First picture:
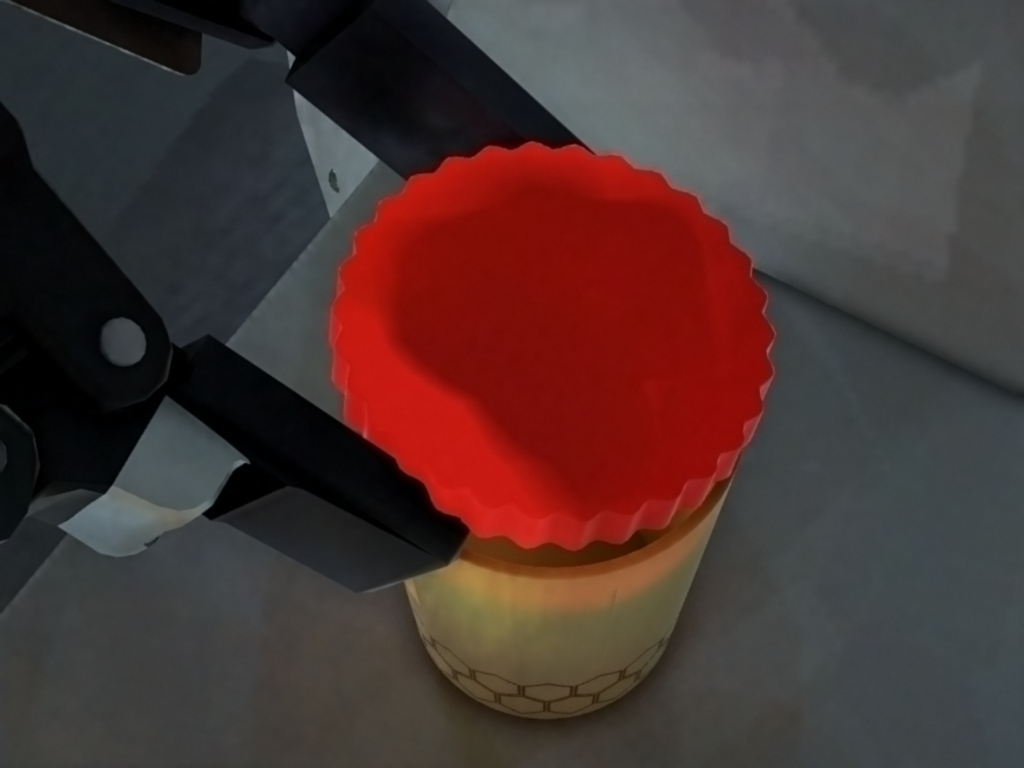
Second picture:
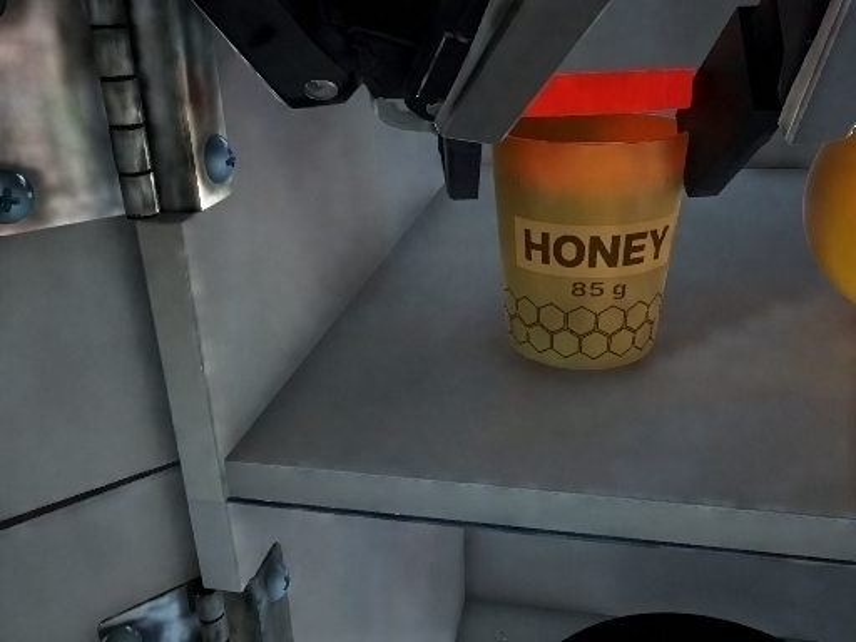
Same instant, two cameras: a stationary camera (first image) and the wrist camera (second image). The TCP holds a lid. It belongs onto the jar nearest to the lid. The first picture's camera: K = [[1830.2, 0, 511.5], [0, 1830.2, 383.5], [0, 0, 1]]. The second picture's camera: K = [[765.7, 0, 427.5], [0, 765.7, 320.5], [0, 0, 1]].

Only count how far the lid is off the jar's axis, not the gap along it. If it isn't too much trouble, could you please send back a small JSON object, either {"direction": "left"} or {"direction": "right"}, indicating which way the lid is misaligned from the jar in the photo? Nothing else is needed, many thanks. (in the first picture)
{"direction": "left"}

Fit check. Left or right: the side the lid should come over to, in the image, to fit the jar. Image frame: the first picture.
Right

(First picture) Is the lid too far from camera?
Yes

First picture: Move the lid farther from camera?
No

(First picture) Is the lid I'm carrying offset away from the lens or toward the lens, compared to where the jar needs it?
It's offset away from the lens.

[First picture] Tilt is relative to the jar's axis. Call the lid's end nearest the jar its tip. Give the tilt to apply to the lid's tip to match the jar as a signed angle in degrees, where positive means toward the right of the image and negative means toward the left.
+6°

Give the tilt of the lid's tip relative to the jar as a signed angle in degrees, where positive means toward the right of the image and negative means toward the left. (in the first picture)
-6°
